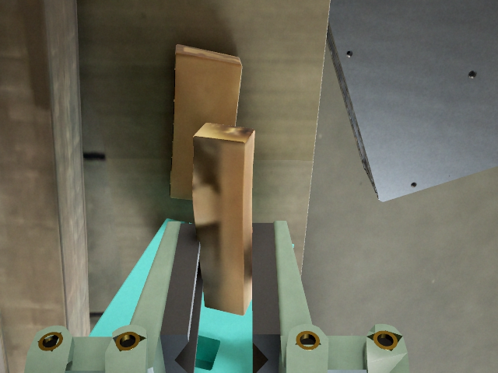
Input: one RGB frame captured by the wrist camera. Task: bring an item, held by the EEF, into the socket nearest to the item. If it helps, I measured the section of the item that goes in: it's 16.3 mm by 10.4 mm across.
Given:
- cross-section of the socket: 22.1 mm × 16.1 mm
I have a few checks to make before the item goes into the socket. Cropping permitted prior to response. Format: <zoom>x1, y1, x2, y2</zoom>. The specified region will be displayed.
<zoom>90, 103, 360, 373</zoom>
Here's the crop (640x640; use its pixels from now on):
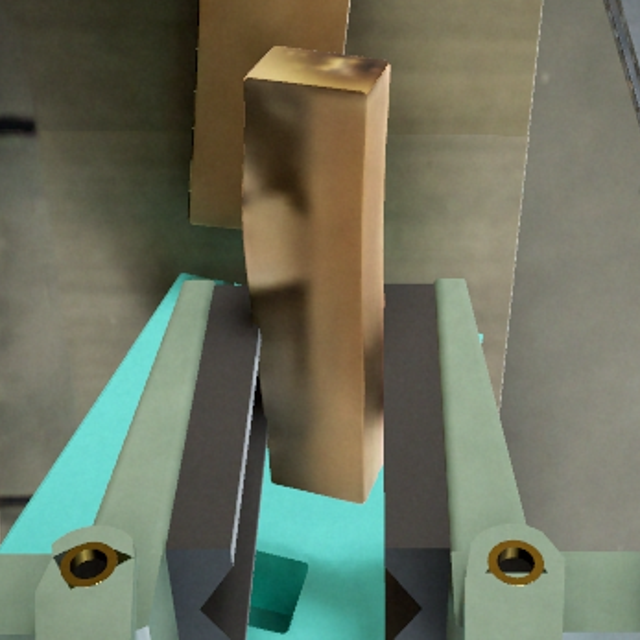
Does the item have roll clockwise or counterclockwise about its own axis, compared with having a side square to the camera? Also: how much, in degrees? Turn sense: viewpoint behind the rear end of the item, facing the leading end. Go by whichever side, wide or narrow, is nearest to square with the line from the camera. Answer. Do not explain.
clockwise, 23 deg
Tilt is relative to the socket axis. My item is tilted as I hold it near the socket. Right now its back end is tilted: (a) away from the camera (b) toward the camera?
b
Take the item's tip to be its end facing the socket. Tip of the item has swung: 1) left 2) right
2
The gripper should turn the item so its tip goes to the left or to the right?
So the tip goes to the left.
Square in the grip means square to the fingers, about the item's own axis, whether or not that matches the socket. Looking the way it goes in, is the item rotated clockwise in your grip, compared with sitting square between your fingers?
Yes
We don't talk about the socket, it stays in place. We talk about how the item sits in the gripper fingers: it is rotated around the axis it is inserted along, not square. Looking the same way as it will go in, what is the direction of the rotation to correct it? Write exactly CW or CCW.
CCW
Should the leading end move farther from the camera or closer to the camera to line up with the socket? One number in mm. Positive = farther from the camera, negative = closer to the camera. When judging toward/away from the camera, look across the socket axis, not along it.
-0.3
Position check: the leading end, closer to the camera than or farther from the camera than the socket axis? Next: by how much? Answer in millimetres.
farther, 0.3 mm
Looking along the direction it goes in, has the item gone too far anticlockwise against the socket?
No
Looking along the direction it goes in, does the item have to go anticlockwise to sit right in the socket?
Yes
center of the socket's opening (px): (236, 582)
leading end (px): (328, 474)
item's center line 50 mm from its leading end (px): (317, 210)
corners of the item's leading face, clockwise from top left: (294, 440), (387, 464), (364, 510), (268, 484)
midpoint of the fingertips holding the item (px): (325, 347)
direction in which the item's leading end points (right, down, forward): [0.01, 0.84, 0.54]
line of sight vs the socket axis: 42 deg
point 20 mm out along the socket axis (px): (241, 493)
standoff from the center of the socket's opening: 25.0 mm
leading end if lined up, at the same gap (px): (242, 470)
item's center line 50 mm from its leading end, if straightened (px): (355, 201)
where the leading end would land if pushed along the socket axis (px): (317, 585)
